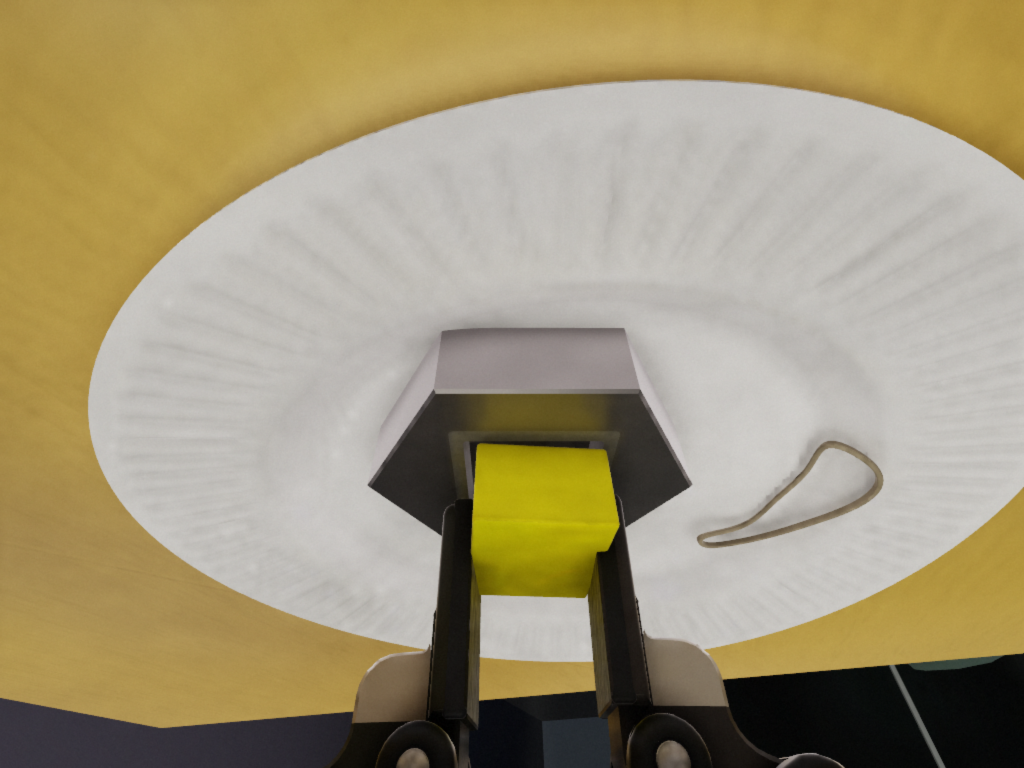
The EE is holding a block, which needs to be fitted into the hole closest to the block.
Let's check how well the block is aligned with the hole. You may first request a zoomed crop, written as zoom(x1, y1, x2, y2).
zoom(420, 370, 720, 670)
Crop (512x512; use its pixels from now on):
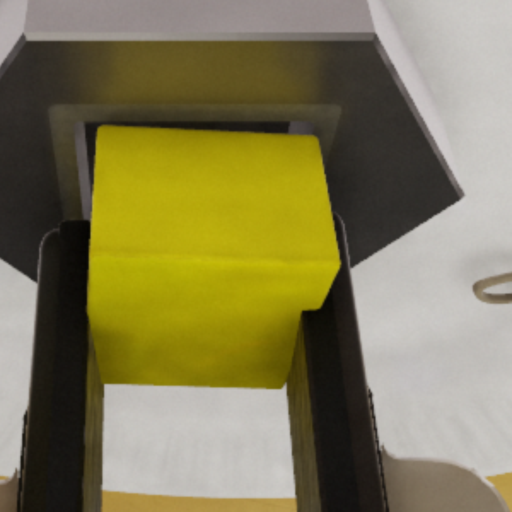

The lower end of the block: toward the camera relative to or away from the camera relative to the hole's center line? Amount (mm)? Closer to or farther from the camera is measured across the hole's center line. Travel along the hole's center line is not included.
2 mm toward

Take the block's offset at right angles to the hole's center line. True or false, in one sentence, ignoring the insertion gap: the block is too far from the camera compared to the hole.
False, it is not too far from the camera.

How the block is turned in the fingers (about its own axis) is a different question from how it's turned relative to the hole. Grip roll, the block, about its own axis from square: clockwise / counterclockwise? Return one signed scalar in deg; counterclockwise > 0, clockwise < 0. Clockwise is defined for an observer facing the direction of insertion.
-7

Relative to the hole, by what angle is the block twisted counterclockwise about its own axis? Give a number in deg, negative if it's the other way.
-4

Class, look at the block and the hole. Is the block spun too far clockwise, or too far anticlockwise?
clockwise

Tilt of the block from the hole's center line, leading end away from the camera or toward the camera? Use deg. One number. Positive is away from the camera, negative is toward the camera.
+2

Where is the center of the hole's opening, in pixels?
(188, 200)

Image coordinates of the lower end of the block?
(193, 204)

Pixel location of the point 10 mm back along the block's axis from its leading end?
(196, 274)

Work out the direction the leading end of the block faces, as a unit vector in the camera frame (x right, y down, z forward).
[0.00, -0.70, 0.71]

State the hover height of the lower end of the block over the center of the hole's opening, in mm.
2

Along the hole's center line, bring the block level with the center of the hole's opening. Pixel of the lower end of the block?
(193, 191)
